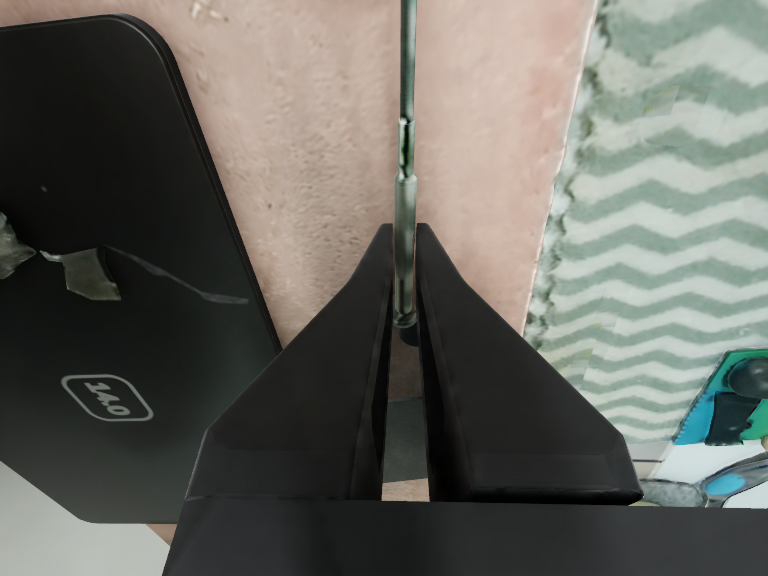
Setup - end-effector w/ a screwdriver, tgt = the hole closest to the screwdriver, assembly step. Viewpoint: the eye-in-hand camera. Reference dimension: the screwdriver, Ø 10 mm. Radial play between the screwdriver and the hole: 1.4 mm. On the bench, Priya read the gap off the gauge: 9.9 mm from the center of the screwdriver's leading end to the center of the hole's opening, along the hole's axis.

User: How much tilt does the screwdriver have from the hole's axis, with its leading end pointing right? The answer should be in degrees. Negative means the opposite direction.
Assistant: +2

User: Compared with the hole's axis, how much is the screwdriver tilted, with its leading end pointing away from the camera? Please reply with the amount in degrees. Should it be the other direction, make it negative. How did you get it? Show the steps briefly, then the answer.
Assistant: If it were straight, the screwdriver would be seen about 47° from end-on
It's seen about 35° from end-on
Its tail end leans 47 - 35 = 12° closer to the camera, so its leading end points farther from the camera
=> +12
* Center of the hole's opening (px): [416, 334]
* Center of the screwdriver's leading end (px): [403, 317]
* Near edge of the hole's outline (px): [415, 346]
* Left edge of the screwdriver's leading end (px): [389, 316]
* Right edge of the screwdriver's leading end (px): [417, 318]
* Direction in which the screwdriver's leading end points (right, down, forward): [0.03, 0.64, 0.77]
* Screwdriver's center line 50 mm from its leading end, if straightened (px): [412, 186]
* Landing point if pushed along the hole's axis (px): [401, 337]
